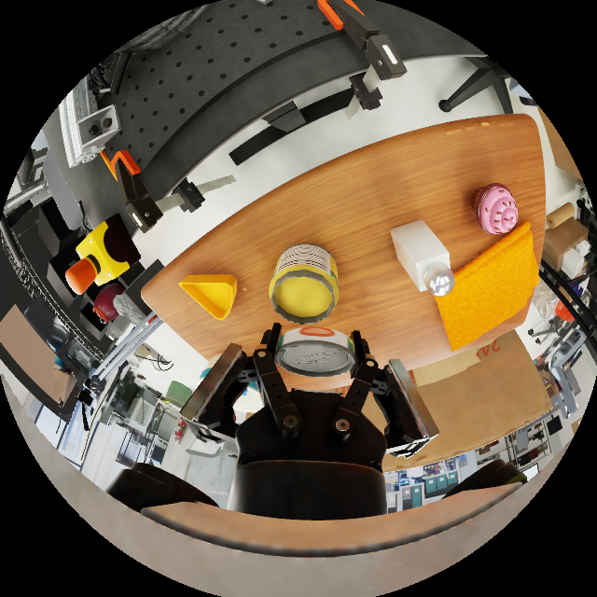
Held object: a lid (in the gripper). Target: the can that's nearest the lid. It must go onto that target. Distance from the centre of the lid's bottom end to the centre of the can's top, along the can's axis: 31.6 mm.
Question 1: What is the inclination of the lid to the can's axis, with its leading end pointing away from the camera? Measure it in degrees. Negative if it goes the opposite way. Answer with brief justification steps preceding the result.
If it were straight, the lid would be seen about 53° from end-on
It's seen about 62° from end-on
Its back end leans 62 - 53 = 9° further from the camera, so its leading end points nearer to the camera
Answer: -9

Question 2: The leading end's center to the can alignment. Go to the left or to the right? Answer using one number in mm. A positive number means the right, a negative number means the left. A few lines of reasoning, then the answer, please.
Leading end at (316, 348), can at (302, 302)
Gap along the axis ≈ 31.6 mm
Pushed straight on, it lands at (317, 320)
Its miss has a component of 16.7 px to the right
Scale that way ≈ 1.12 px/mm
Offset = 16.7 / 1.12 = 14.9 mm
Answer: -14.9

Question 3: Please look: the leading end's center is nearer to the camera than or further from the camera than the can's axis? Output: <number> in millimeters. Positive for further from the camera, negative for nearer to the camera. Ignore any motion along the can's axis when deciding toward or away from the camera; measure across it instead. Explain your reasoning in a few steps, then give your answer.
Leading end at (316, 348), can at (302, 302)
Gap along the axis ≈ 31.6 mm
Pushed straight on, it lands at (317, 320)
Its miss has a component of 17.1 px further from the camera
Scale that way ≈ 0.82 px/mm
Offset = 17.1 / 0.82 = 20.9 mm
Answer: 20.9
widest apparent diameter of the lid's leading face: 76 px
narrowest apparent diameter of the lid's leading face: 36 px
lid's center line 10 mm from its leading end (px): (315, 359)
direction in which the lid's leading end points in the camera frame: [0.11, -0.75, 0.65]
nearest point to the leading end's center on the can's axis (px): (298, 329)
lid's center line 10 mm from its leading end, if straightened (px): (315, 358)
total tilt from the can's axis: 9°
